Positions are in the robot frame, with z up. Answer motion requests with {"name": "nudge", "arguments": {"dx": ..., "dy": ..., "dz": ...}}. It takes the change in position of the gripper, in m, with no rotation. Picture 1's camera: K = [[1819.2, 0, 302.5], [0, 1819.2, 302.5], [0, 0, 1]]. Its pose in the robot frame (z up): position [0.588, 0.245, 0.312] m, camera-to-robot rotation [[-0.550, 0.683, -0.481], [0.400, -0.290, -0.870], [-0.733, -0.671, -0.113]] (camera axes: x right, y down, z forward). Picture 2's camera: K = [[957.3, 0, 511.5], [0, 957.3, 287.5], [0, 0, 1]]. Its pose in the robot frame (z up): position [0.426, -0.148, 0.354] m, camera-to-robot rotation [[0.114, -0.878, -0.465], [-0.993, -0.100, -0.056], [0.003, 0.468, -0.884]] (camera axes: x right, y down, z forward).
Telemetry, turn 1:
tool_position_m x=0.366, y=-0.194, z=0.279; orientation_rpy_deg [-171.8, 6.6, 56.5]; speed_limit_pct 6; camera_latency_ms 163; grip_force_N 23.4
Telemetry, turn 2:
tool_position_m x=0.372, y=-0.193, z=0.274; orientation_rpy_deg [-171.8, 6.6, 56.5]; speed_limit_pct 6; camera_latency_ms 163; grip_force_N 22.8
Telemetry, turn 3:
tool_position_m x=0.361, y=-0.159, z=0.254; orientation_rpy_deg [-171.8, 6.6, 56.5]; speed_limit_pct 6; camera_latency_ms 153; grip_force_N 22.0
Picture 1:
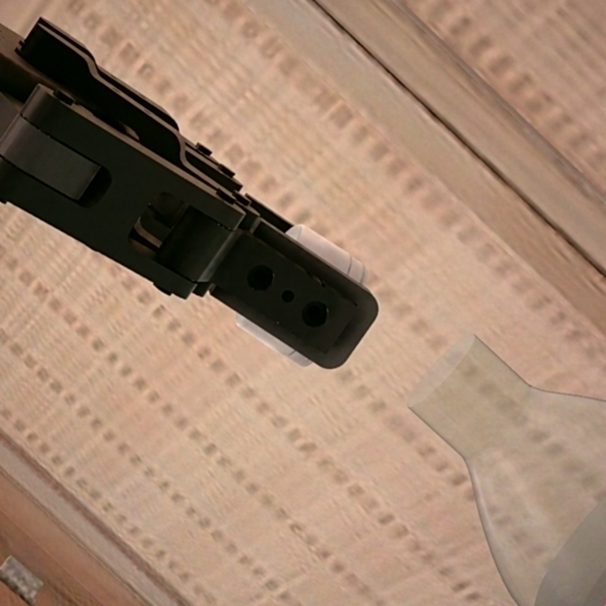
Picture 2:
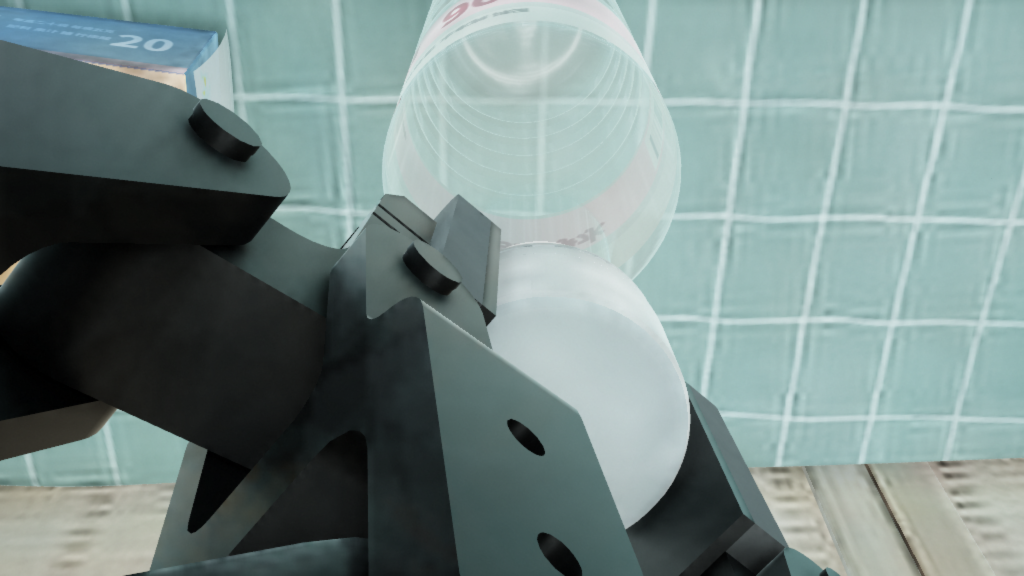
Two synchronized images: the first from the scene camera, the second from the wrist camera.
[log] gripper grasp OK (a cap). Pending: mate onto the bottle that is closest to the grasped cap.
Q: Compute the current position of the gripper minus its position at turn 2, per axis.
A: x=-0.011, y=0.034, z=-0.020

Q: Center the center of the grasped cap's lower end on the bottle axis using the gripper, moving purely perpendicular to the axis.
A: {"name": "nudge", "arguments": {"dx": -0.011, "dy": -0.002, "dz": 0.000}}
